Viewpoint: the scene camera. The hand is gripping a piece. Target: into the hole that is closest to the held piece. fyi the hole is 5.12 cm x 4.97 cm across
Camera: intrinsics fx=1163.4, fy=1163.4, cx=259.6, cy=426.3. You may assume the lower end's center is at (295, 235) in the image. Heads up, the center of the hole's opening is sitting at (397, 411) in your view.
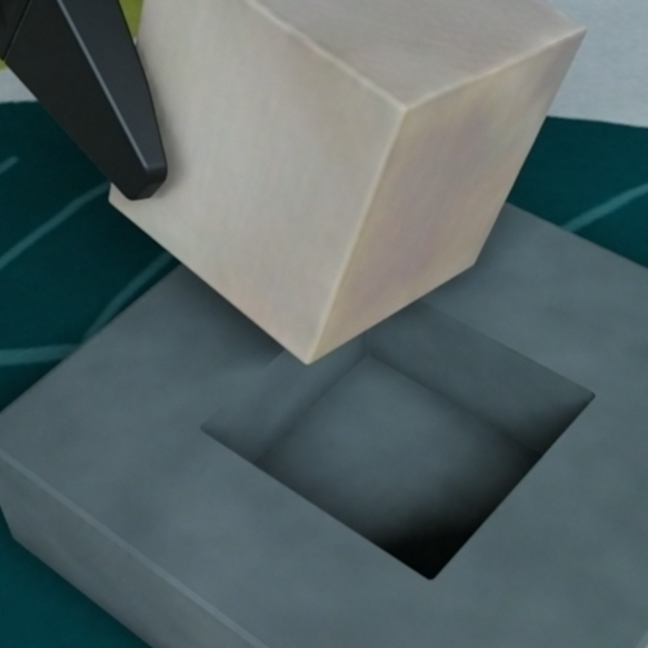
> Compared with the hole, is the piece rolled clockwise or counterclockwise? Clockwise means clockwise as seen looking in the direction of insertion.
clockwise
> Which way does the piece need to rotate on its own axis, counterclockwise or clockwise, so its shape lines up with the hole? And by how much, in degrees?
counterclockwise, 3°
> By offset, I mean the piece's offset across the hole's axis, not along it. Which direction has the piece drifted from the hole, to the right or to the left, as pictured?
It has drifted to the left.
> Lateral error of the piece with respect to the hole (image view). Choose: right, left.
Left
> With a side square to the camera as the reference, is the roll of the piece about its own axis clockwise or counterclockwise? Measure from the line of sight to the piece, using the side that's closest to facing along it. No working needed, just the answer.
clockwise
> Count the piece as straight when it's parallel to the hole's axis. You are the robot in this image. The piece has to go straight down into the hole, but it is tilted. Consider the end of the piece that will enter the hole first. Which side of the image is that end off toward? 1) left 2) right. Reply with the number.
1
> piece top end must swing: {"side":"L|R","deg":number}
{"side":"L","deg":16}
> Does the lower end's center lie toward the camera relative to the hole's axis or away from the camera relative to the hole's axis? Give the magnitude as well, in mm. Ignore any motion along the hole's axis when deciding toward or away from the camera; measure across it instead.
away, 29 mm
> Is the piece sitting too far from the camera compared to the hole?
Yes
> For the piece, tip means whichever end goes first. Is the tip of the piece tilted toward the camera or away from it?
toward
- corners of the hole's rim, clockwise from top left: (197, 428), (367, 271), (597, 394), (434, 584)
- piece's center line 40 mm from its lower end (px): (358, 40)
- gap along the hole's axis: 15 mm
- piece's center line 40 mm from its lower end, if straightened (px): (288, 44)
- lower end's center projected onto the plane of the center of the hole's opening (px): (298, 294)
